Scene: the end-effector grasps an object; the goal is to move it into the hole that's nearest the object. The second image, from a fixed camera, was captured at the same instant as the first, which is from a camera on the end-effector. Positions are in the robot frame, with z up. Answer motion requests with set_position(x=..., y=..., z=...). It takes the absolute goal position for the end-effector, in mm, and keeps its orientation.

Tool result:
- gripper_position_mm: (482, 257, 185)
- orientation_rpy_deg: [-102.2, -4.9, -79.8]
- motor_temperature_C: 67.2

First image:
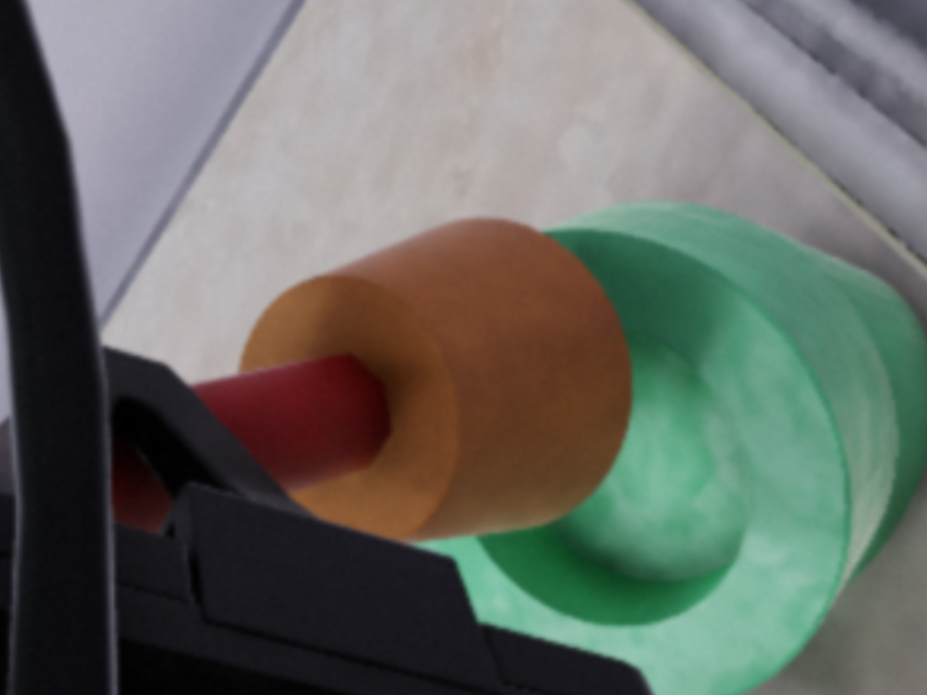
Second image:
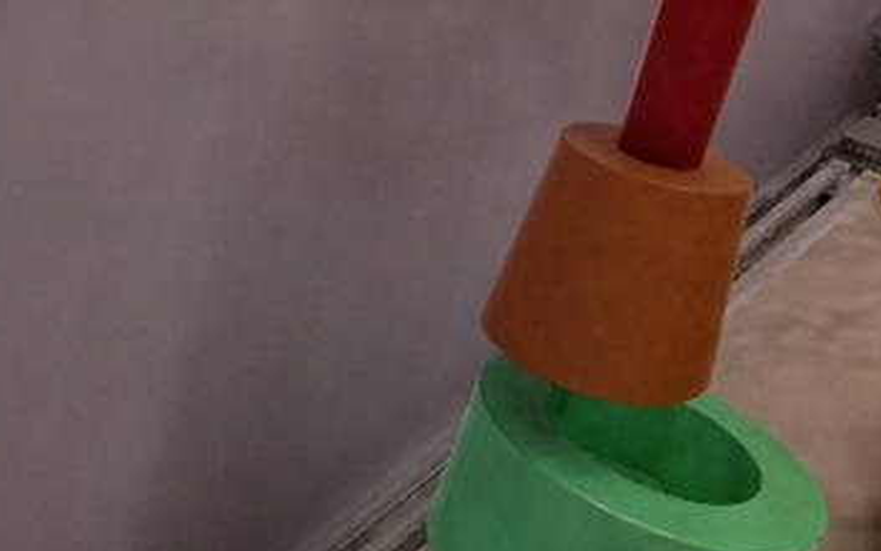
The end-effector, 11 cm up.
set_position(x=482, y=257, z=295)
